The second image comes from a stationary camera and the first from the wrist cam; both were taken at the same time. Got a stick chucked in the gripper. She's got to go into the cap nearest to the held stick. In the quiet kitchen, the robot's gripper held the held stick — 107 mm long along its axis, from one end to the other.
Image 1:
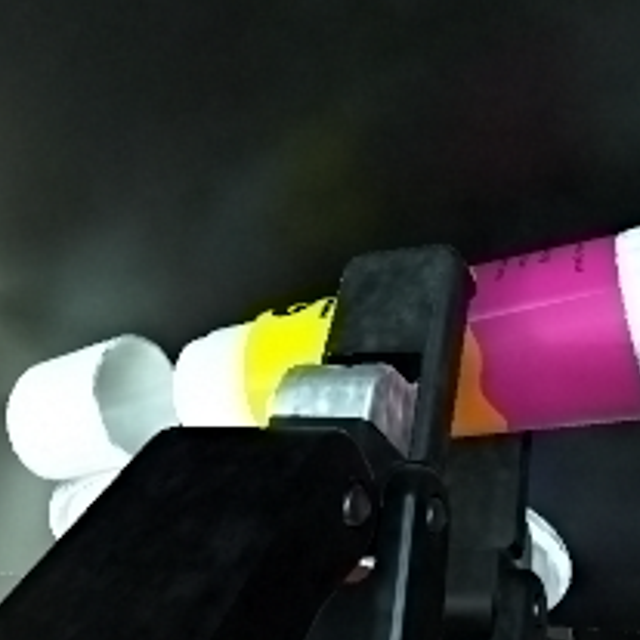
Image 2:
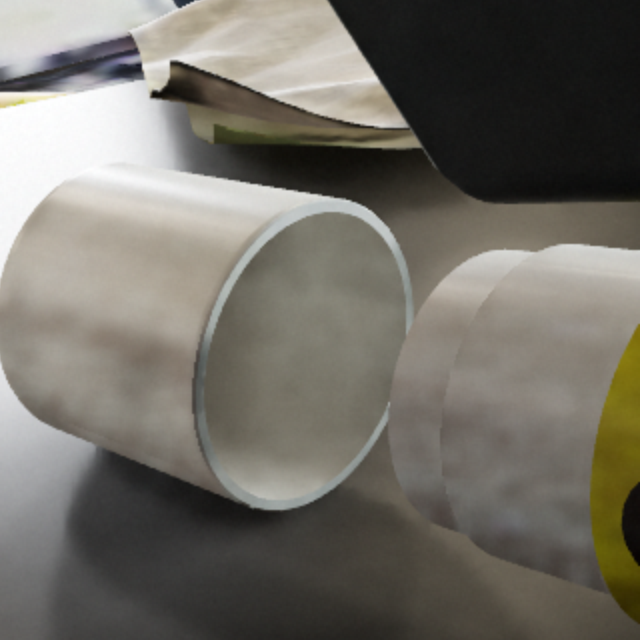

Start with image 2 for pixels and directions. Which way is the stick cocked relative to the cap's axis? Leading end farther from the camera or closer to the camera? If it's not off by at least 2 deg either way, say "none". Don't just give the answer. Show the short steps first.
If it were straight, the stick would be seen about 57° from end-on
It's seen about 54° from end-on
Its back end leans 57 - 54 = 3° closer to the camera, so its leading end points farther from the camera
So: farther
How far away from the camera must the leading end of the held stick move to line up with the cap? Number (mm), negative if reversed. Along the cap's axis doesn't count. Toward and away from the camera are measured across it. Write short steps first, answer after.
Image 2: leading end at (480, 390), cap at (309, 358)
Image 1: leading end at (207, 392), cap at (141, 397)
Let g be the gap along the axis, d the offset away from image 2's camera, and s the offset downward in image 2
s ≈ -1.4 mm
In image 2 it looks 14.1 mm out along the axis: 0.78 g + 0.62 d = 14.1
In image 1 it looks 2.6 mm across the axis (down is positive): -0.95 d - 0.33 s = 2.6
Solving: g = 19.9 mm, d = -2.3 mm
So: 2.3
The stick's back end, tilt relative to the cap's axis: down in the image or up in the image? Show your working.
Leading end at (480, 390)
10 mm back along its center line: (587, 413)
If it were straight, that would be at (589, 420)
The difference has a component of 6.1 px up in the image
At about 12.72 px/mm, that's 6.1 / 12.72 = 0.5 mm
Its back end leans asin(0.5 / 10) = 3° that way, so its leading end points down in the image
So: up
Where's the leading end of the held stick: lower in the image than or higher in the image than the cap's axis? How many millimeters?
higher, 1.4 mm
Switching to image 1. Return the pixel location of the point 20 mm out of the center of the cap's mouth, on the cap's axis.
(207, 380)
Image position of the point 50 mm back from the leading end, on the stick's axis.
(416, 359)
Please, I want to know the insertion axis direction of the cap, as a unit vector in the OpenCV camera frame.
[-0.83, 0.29, 0.48]
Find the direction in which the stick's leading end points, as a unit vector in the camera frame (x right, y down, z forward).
[-0.83, 0.22, 0.51]
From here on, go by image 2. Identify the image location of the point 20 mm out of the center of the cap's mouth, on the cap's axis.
(492, 410)
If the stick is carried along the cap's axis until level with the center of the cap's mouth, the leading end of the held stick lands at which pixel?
(299, 340)
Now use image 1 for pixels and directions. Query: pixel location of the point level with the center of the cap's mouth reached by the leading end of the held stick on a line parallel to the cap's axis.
(142, 408)
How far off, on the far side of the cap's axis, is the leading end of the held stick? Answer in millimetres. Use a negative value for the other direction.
-0.5
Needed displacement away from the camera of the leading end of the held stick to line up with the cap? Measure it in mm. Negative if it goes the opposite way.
0.5
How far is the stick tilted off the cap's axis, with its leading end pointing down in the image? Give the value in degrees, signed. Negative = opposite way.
-4
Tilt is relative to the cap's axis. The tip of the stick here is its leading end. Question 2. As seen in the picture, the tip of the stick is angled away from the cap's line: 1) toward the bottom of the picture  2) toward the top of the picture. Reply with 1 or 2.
2
